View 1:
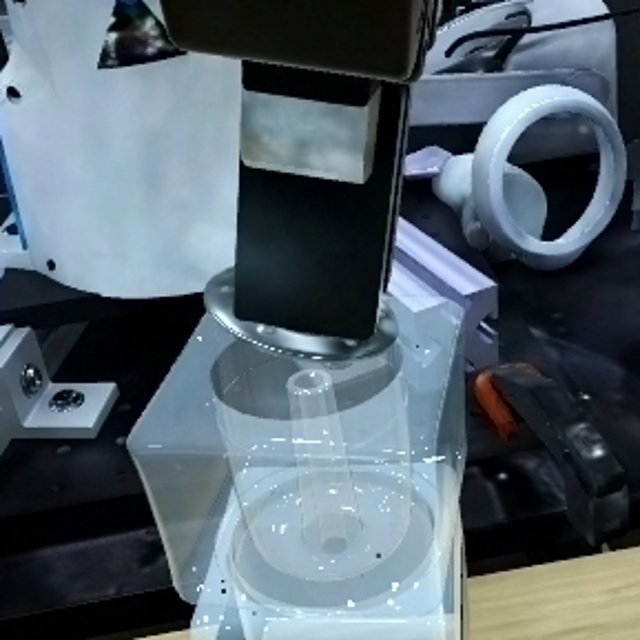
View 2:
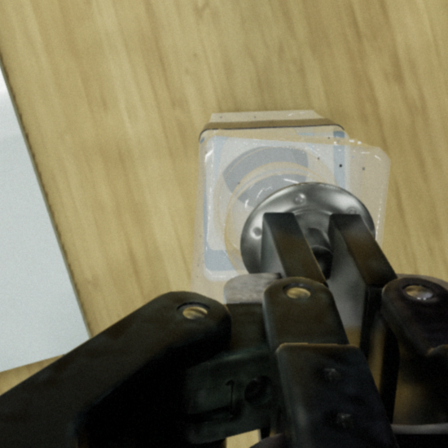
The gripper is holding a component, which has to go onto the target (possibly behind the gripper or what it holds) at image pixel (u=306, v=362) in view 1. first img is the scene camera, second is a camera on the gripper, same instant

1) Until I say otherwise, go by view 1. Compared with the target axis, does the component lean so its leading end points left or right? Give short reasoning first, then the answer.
Leading end at [302, 312]
10 mm back along its center line: [314, 256]
If it were straight, that would be at [293, 256]
The difference has a component of 20.4 px right
At about 6.45 px/mm, that's 20.4 / 6.45 = 3.2 mm
Its back end leans asin(3.2 / 10) = 19° that way, so its leading end points left
Answer: left

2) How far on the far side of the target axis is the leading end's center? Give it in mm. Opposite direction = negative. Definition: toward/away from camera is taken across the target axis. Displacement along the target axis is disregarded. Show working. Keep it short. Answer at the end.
View 1: leading end at [302, 312], target at [306, 362]
View 2: leading end at [307, 241], target at [288, 237]
Let g be the gap along the axis, d the offset away from view 1's camera, and s the offset to the right in view 1
s ≈ 0.5 mm
In view 1 it looks 8.1 mm out along the axis: 0.85 g + 0.52 d = 8.1
In view 2 it looks 4.0 mm across the axis (right is positive): 1.0 d - 0.04 s = 4.0
Solving: g = 7.1 mm, d = 4.0 mm
Answer: 4.0
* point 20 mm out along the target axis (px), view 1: [289, 250]
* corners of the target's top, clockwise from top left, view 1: [214, 292], [464, 293], [429, 455], [117, 444]
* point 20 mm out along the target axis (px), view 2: [294, 257]
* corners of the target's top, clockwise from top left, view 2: [200, 136], [392, 149], [374, 336], [187, 320]
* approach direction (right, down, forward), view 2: [0.06, -0.11, 0.99]
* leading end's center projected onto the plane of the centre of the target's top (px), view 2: [304, 235]
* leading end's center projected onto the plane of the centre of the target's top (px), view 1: [307, 348]
